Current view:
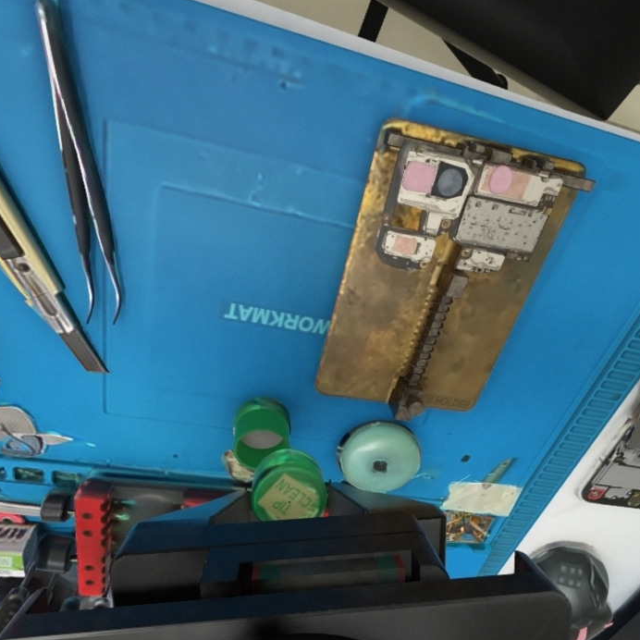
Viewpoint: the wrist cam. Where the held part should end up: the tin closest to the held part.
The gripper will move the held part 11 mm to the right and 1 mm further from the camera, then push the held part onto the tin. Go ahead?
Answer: Not yet. That move goes the wrong way. Tilt the held part's tail end 22.3 deg further from the camera, pivoting on its leading end. Move the held part 11 mm to the left and 1 mm further from the camera. Then guide it straight on.

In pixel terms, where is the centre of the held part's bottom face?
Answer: (288, 482)

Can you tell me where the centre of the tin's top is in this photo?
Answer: (261, 449)

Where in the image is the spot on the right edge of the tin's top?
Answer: (290, 448)

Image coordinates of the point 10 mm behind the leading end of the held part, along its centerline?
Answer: (288, 493)

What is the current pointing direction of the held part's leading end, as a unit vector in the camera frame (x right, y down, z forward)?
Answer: [-0.08, -0.13, 0.99]

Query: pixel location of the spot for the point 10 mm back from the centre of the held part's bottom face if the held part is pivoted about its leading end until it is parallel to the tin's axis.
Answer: (289, 501)

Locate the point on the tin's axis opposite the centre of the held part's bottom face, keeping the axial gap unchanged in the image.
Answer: (261, 484)

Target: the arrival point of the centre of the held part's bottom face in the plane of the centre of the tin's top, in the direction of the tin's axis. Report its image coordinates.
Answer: (286, 447)
